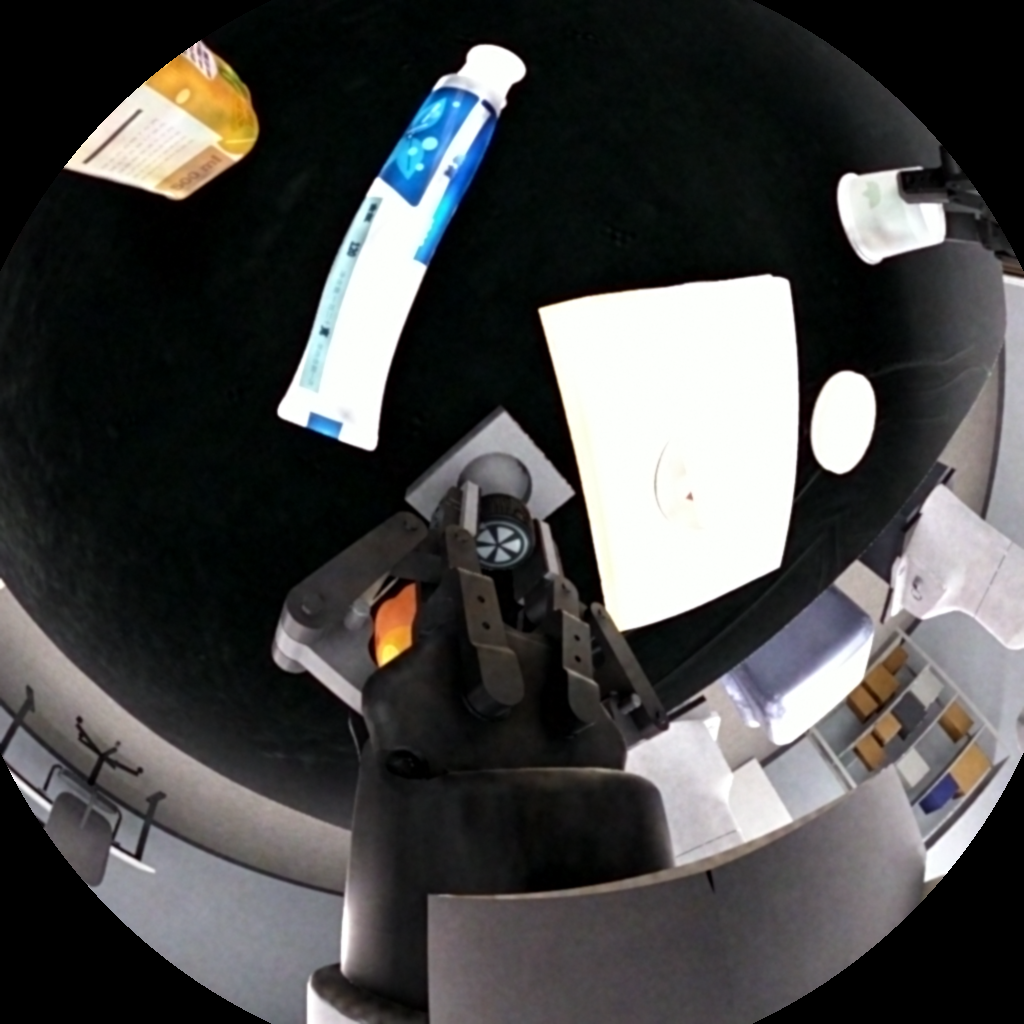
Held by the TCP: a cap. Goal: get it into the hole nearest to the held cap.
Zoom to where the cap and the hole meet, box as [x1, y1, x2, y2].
[400, 410, 580, 590]
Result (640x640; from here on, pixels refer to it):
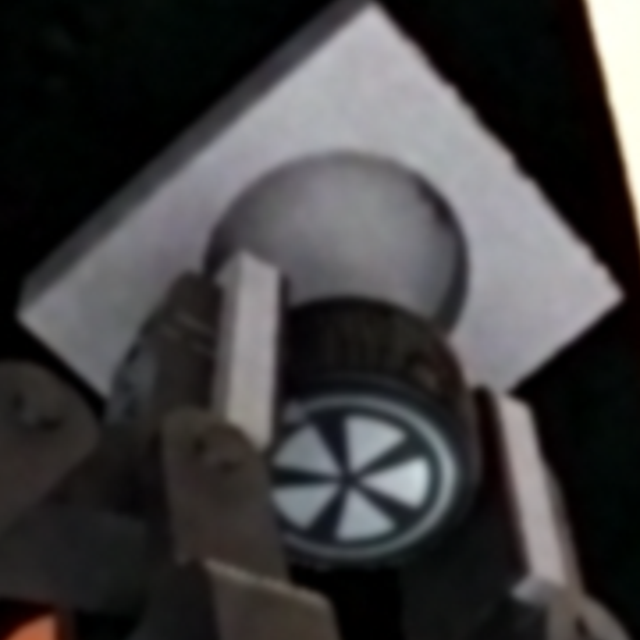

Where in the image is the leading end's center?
(347, 399)

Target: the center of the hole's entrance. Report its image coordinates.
(337, 280)

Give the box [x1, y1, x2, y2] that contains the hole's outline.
[200, 150, 470, 401]

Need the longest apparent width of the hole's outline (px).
272 px

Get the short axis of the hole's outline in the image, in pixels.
247 px

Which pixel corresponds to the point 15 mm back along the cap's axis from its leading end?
(348, 473)

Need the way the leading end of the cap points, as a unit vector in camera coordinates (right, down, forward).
[-0.04, -0.57, 0.82]

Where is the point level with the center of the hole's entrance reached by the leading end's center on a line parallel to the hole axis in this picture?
(333, 348)

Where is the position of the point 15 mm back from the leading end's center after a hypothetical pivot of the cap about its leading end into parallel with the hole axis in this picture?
(363, 457)

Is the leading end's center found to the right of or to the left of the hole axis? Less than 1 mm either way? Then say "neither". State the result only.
left

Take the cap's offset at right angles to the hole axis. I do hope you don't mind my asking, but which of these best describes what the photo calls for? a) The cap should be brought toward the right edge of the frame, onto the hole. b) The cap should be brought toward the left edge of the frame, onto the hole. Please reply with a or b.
a

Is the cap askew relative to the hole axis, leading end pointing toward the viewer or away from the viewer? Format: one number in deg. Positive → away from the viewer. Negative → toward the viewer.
-7

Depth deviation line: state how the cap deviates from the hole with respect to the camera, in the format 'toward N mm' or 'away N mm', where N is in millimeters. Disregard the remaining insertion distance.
away 10 mm

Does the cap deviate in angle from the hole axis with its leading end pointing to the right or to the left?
right

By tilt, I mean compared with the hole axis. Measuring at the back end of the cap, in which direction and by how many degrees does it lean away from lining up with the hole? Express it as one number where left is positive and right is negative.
+9°
